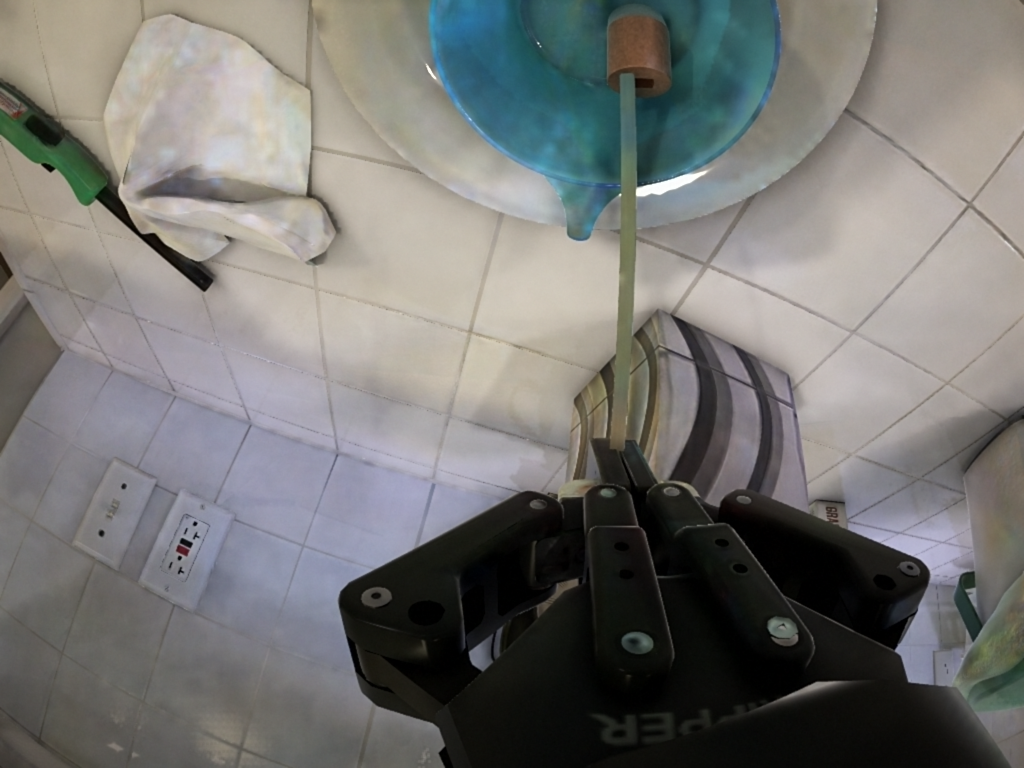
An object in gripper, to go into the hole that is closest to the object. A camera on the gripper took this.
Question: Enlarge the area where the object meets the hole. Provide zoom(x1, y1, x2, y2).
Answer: zoom(590, 50, 700, 160)
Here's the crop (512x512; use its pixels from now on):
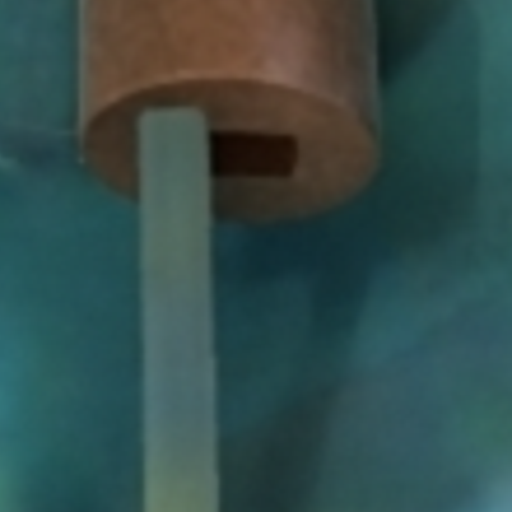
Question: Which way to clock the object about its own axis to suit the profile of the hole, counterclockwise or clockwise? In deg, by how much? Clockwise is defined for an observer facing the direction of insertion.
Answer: Can't tell exactly from this view: probably between 23° clockwise and 8° counterclockwise. I'd look again from closer, or from another side.
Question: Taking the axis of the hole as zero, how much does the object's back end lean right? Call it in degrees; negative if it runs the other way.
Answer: 1
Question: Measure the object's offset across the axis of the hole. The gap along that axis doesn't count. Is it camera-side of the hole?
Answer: Yes.
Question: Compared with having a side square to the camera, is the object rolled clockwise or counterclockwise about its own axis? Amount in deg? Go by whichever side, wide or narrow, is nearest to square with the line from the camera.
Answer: Unclear from this view: probably between 12° clockwise and 19° counterclockwise. I'd look again from closer, or from another side.
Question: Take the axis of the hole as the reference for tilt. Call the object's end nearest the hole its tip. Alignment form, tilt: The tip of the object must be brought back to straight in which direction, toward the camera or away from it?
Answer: The tip must be brought back 7° away from the camera.
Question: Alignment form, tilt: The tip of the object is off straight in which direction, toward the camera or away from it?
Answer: The tip is off straight by 7° toward the camera.
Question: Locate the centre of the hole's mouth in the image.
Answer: (229,154)
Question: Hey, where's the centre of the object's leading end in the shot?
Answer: (172,112)
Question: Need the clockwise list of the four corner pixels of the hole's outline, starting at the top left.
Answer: (160,129), (298,134), (296,178), (162,173)
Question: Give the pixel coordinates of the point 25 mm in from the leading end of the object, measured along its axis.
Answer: (178,448)
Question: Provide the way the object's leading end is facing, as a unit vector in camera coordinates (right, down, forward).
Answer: [0.02, -0.98, -0.20]
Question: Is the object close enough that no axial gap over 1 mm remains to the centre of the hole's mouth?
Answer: Yes
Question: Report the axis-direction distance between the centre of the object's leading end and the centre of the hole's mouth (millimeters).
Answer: 0.7 mm
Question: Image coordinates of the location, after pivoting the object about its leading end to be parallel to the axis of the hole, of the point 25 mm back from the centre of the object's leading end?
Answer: (172,432)
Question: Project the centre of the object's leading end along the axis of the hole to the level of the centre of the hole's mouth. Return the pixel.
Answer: (172,104)
